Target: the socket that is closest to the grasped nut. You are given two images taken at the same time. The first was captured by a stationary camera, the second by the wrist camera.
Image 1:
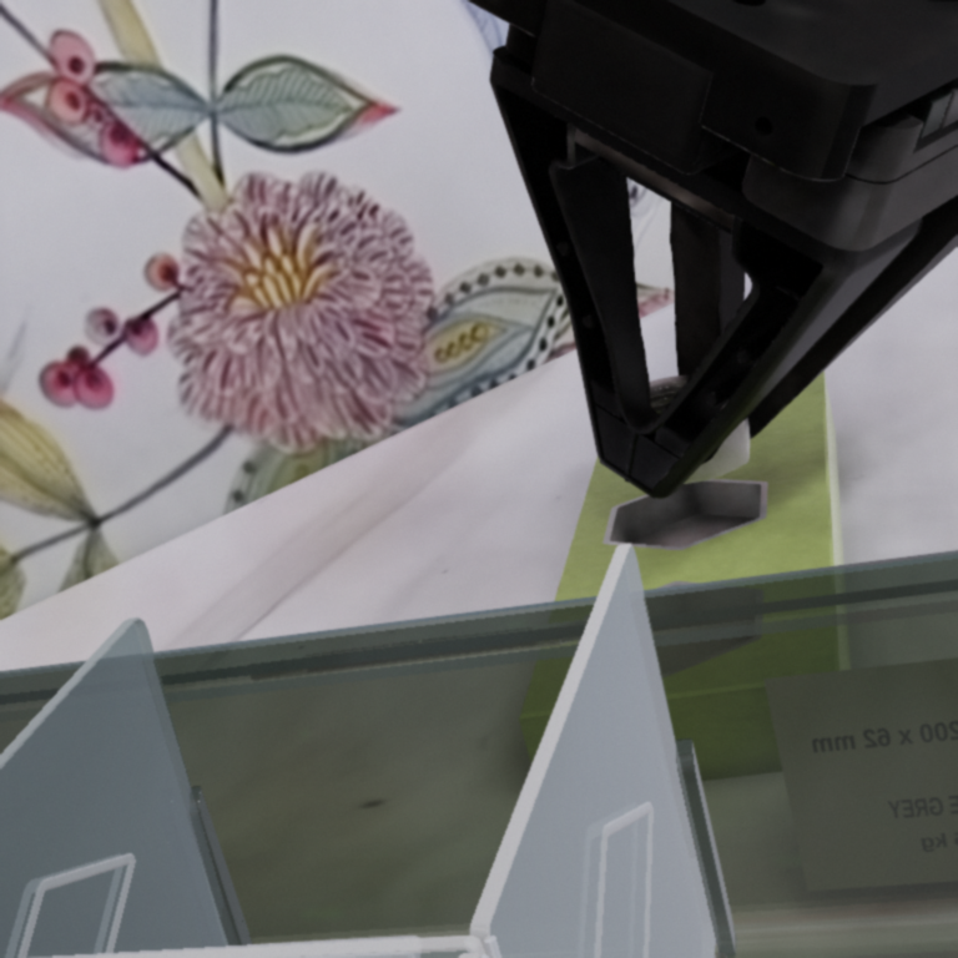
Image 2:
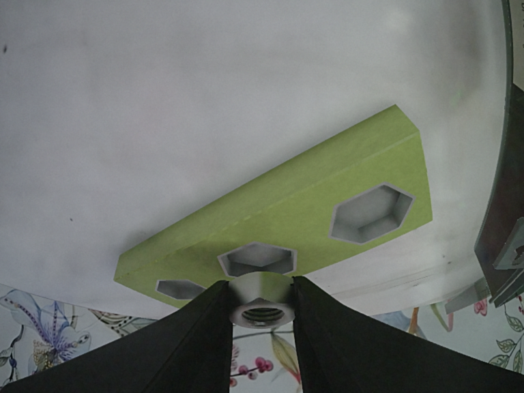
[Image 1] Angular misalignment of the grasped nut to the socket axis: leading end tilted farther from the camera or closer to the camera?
farther

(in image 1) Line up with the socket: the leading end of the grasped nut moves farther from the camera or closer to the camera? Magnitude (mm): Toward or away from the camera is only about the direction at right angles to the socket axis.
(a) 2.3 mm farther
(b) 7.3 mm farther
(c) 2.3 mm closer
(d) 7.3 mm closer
a

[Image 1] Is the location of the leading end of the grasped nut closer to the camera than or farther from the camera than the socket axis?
closer
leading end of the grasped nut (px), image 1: (685, 458)
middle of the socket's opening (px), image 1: (686, 512)
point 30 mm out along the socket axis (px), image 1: (652, 362)
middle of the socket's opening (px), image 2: (259, 264)
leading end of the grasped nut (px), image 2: (261, 287)
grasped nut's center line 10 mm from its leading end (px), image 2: (262, 312)
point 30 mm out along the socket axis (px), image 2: (263, 339)
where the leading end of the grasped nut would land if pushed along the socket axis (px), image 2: (259, 260)
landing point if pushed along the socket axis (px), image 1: (698, 514)

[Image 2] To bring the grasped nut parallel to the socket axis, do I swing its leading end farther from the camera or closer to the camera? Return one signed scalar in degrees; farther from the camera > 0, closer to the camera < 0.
-6.6
